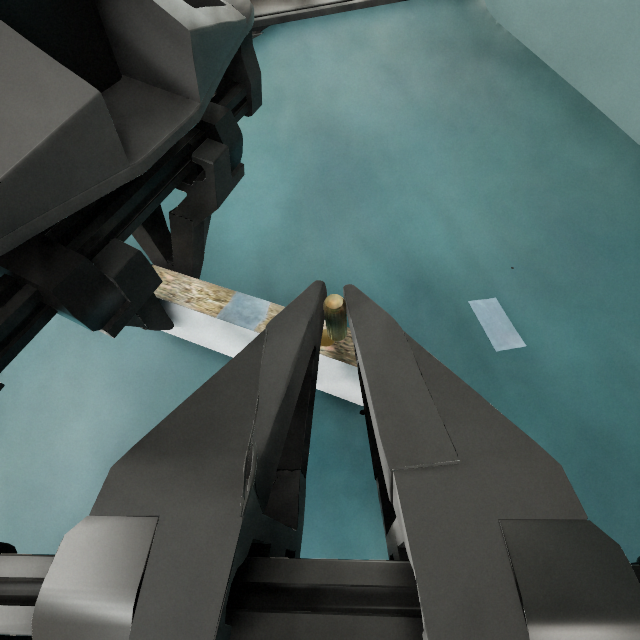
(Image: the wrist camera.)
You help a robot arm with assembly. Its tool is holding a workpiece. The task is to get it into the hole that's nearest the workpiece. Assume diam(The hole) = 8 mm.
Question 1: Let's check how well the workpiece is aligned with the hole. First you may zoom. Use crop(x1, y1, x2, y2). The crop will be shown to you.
crop(290, 280, 390, 380)
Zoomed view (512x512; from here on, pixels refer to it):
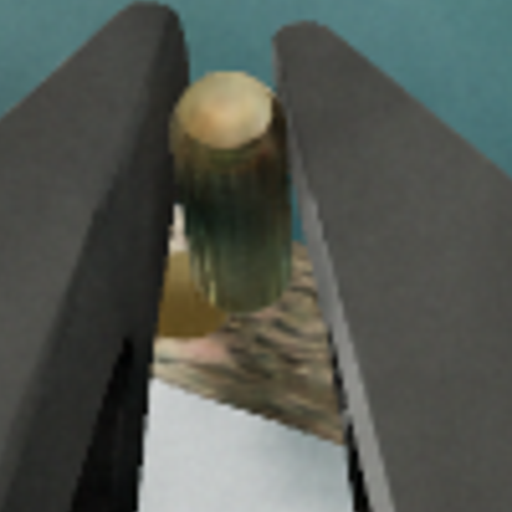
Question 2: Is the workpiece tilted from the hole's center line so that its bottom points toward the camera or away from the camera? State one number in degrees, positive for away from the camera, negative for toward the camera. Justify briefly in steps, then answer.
If it were straight, the workpiece would be seen about 27° from end-on
It's seen about 27° from end-on
Its rear end leans 27 - 27 = 0°
Answer: 0
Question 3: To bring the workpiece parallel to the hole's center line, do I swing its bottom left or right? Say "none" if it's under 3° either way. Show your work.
Bottom at (243, 281)
20 mm back along its center line: (229, 145)
If it were straight, that would be at (235, 146)
The difference has a component of 5.7 px left
At about 14.91 px/mm, that's 5.7 / 14.91 = 0.4 mm
Its rear end leans asin(0.4 / 20) = 1° that way, so its bottom points right
Answer: none
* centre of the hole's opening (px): (184, 296)
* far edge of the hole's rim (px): (181, 252)
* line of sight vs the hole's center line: 27°
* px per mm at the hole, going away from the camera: 11.0
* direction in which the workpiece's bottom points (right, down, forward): [0.09, 0.50, 0.86]
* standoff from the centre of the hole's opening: 5.9 mm
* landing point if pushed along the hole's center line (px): (245, 314)
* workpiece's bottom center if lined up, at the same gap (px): (180, 262)
